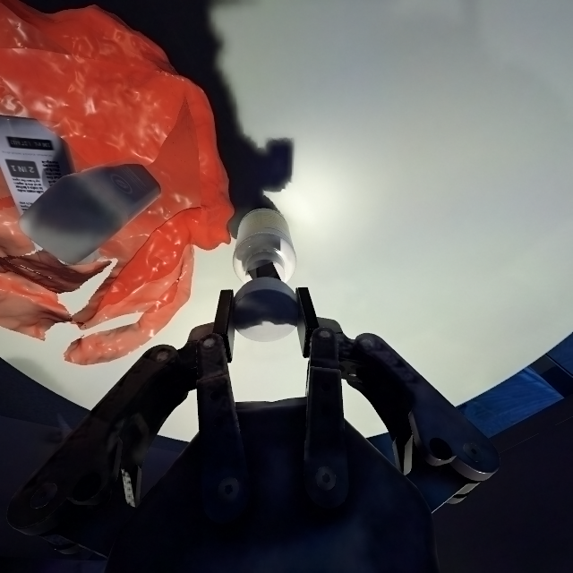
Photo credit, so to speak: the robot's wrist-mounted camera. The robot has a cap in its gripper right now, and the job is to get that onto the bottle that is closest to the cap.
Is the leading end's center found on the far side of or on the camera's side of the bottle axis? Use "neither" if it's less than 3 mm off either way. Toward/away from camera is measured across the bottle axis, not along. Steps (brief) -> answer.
Leading end at (265, 301), bottle at (265, 277)
Gap along the axis ≈ 45.0 mm
Pushed straight on, it lands at (264, 266)
Its miss has a component of 10.9 px towards the camera
Scale that way ≈ 1.1 px/mm
Offset = 10.9 / 1.1 = 9.9 mm
=> Camera's side
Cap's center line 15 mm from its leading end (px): (265, 317)
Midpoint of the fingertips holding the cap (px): (265, 300)
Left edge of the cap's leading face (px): (236, 302)
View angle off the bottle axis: 32°
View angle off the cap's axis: 37°
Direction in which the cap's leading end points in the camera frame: [-0.09, -0.55, 0.83]
